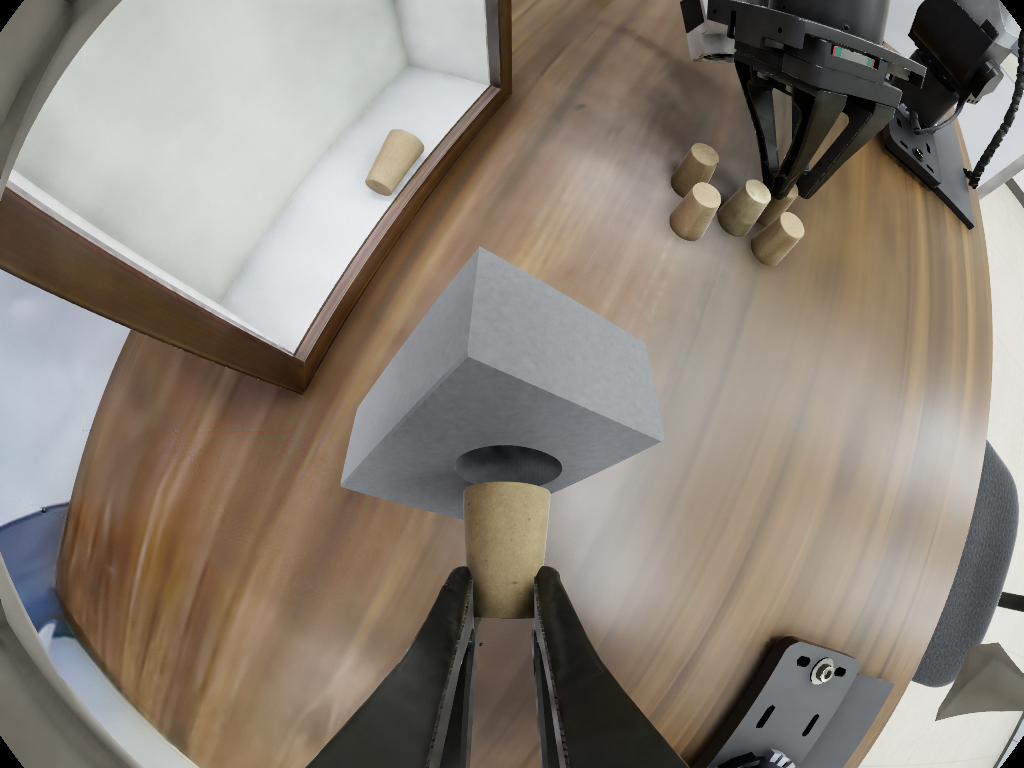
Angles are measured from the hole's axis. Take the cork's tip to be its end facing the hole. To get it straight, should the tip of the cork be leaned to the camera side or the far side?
Lean it 6° to the far side.
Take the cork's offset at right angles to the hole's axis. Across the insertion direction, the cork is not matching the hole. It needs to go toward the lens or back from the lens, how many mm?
Toward the lens, 3.1 mm.
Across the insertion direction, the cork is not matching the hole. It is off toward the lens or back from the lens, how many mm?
Back from the lens, 3.1 mm.
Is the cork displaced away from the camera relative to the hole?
Yes
